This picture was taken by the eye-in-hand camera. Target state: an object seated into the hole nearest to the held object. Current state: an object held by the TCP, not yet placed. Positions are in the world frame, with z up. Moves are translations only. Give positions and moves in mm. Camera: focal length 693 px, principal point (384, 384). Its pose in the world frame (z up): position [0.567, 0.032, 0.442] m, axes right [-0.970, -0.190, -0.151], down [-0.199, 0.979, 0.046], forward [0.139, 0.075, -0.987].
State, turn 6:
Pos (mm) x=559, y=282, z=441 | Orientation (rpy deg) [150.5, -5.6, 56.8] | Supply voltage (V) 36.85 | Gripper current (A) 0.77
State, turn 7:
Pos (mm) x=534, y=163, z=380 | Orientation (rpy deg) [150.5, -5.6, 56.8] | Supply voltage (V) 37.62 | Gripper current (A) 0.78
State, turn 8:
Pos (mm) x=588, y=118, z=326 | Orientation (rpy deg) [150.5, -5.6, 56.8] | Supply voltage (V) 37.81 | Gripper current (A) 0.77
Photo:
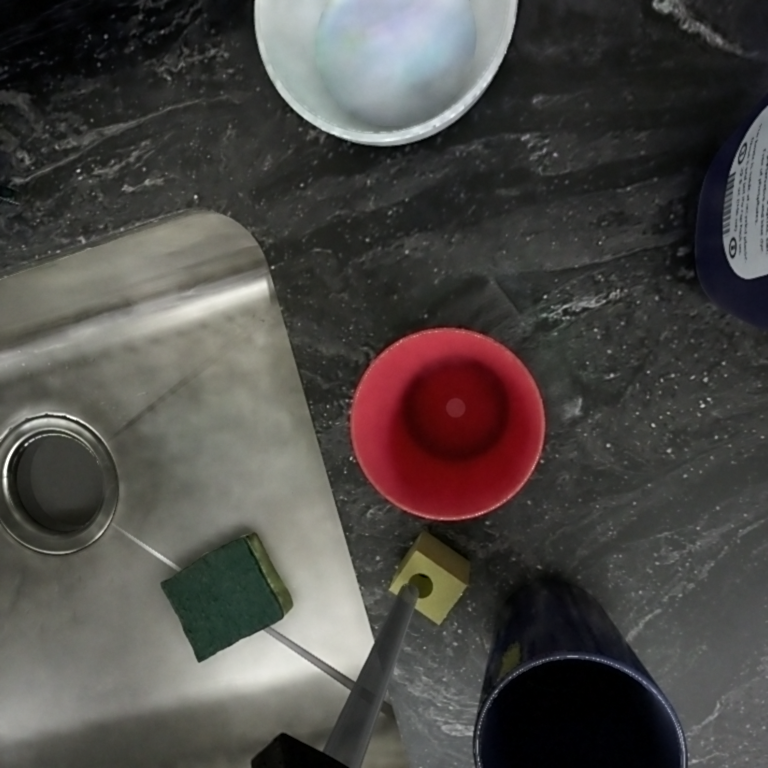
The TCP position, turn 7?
x=534, y=163, z=380
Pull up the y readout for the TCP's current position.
118 mm
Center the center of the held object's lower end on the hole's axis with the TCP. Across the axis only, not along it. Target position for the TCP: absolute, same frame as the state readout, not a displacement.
x=584, y=116, z=326
